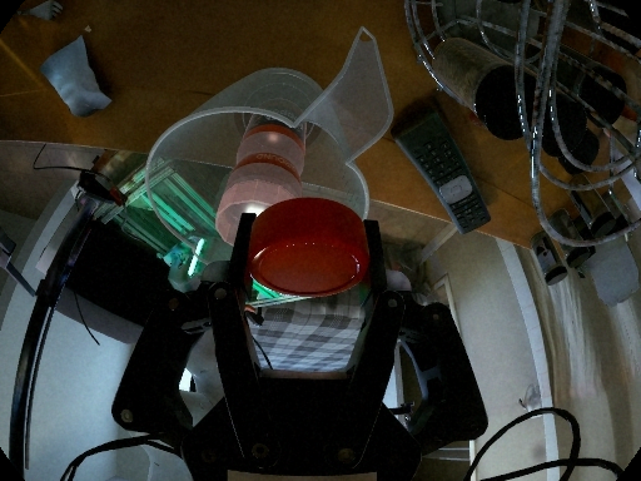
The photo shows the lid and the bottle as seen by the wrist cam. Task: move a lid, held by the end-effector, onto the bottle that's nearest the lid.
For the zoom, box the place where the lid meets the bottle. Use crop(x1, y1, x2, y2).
crop(150, 90, 500, 440)
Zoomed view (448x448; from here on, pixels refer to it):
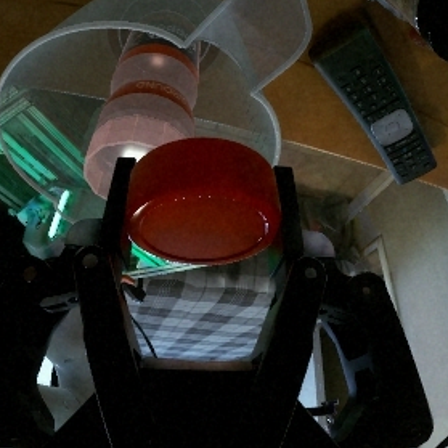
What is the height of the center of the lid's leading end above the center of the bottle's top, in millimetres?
14 mm
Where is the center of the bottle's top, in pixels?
[135, 180]
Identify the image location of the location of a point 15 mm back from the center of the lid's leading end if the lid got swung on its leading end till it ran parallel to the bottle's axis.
[201, 223]
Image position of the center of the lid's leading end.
[202, 189]
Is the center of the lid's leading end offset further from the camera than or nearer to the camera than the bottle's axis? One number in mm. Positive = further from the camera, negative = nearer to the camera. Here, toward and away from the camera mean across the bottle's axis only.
-18
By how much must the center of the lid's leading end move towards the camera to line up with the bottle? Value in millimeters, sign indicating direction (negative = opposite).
-18
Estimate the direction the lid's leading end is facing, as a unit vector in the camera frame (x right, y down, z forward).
[-0.03, -0.80, 0.61]
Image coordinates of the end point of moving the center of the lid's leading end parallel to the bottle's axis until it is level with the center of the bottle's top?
[203, 160]
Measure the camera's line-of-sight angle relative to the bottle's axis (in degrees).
52.3°
